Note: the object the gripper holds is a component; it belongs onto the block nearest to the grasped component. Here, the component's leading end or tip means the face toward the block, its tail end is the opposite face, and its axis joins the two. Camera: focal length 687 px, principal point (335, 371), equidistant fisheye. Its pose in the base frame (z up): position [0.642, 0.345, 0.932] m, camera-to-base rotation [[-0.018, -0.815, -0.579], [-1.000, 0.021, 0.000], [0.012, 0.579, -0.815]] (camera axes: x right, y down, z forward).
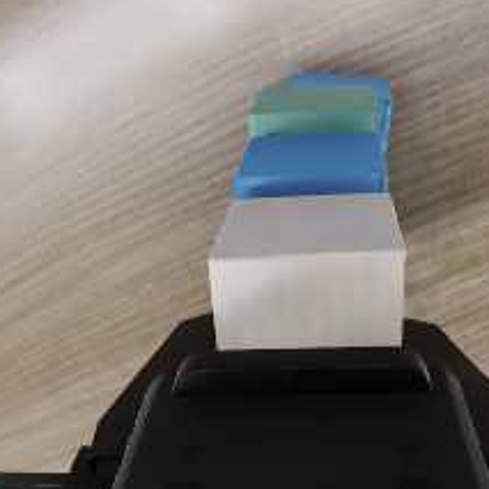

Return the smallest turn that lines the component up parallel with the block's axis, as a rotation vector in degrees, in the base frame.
[0, -3, 0]

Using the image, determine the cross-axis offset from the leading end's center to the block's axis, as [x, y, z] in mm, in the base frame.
[2.1, 0.0, 0.0]

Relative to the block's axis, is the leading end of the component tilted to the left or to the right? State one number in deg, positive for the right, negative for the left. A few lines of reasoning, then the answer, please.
Leading end at (314, 335)
10 mm back along its center line: (314, 360)
If it were straight, that would be at (314, 362)
The difference has a component of 0.1 px to the left
At about 5.21 px/mm, that's 0.1 / 5.21 = 0.0 mm
Its tail end leans asin(0.0 / 10) = 0° that way
Answer: 0

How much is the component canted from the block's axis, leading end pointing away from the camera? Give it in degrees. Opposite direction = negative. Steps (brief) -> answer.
If it were straight, the component would be seen about 32° from end-on
It's seen about 29° from end-on
Its tail end leans 32 - 29 = 3° nearer to the camera, so its leading end points further from the camera
Answer: +3

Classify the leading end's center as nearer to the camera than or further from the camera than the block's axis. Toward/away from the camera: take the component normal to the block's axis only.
further

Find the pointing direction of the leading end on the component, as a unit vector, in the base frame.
[-0.06, 0.00, -1.00]
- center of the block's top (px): (314, 315)
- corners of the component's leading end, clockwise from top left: (232, 195), (390, 192), (382, 449), (254, 451)
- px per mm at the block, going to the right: 4.8
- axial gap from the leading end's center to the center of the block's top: 4.6 mm
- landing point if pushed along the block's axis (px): (315, 323)
